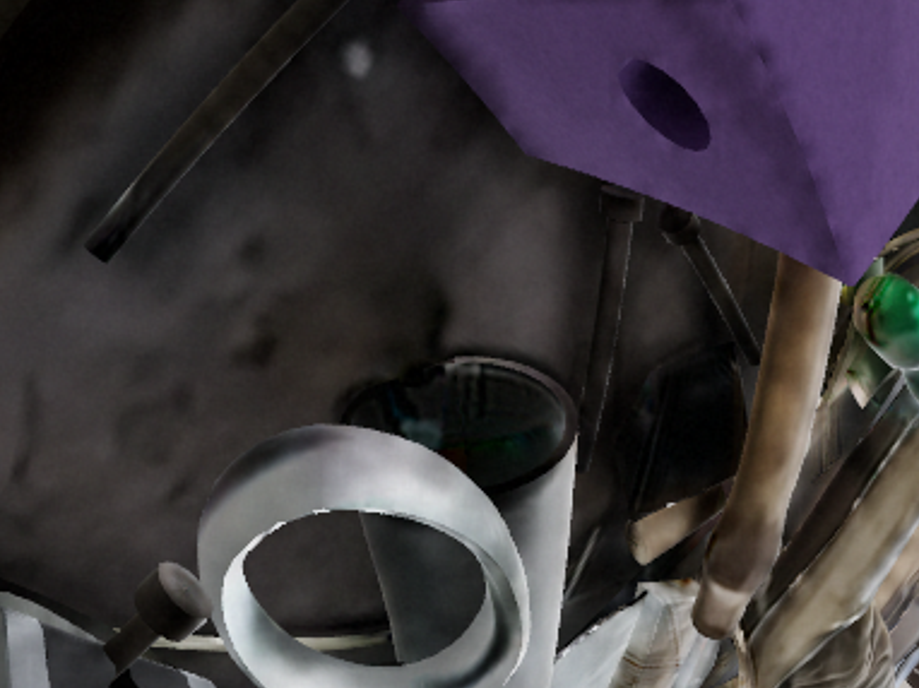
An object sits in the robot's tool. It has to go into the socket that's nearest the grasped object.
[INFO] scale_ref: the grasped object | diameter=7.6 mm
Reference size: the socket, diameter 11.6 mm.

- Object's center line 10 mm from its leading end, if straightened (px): (128, 644)

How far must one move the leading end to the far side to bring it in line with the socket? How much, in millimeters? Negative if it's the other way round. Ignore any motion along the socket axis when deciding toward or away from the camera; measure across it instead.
1.9

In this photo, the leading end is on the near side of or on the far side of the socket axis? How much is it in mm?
Near side, 1.9 mm
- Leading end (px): (186, 589)
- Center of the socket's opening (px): (663, 105)
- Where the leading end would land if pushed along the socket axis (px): (667, 98)
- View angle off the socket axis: 62.2°
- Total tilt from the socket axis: 0.9°
